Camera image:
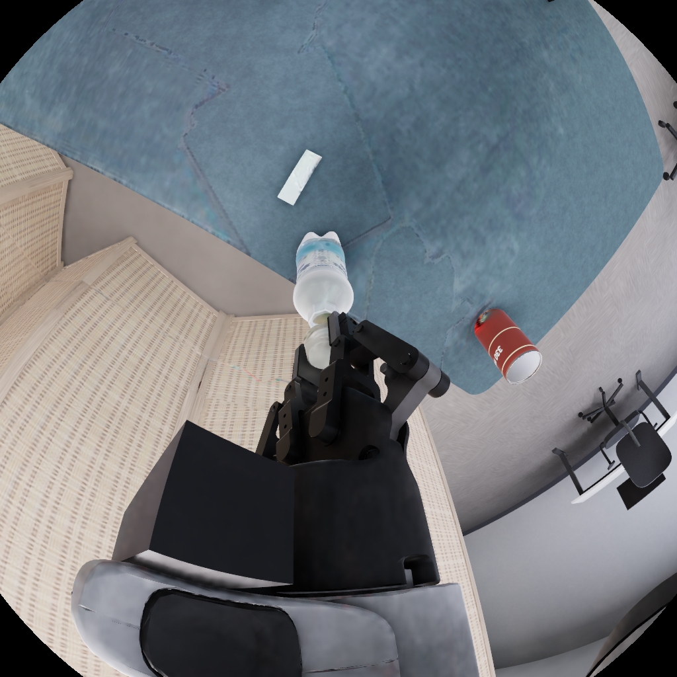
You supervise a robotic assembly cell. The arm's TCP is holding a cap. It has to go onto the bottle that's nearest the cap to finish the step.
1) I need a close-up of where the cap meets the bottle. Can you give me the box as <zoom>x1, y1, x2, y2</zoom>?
<zoom>260, 270, 360, 370</zoom>
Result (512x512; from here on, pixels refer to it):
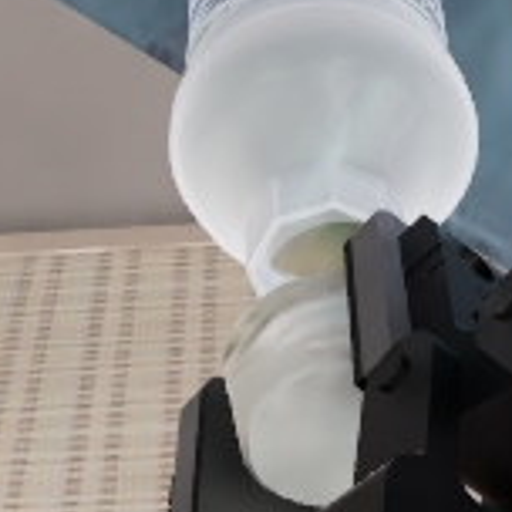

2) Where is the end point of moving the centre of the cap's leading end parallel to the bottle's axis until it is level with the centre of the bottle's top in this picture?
(321, 260)

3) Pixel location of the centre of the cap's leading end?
(330, 354)

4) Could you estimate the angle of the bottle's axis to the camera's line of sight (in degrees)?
34 deg

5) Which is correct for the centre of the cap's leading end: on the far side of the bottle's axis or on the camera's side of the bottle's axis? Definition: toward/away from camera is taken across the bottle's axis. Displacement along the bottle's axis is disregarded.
Camera's side

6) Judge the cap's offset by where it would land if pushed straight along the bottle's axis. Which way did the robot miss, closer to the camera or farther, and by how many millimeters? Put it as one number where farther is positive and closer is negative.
-2.2 mm

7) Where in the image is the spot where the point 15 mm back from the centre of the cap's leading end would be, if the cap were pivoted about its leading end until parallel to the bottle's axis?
(336, 419)

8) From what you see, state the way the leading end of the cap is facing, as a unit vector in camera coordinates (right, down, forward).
[-0.20, -0.67, 0.71]

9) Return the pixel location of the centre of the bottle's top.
(328, 271)

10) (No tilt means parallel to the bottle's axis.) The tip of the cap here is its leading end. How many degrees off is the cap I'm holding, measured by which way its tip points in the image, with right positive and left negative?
-6°

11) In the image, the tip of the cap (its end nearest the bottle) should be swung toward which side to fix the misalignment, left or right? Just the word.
right

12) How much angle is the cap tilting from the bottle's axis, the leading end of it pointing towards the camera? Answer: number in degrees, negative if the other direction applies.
7
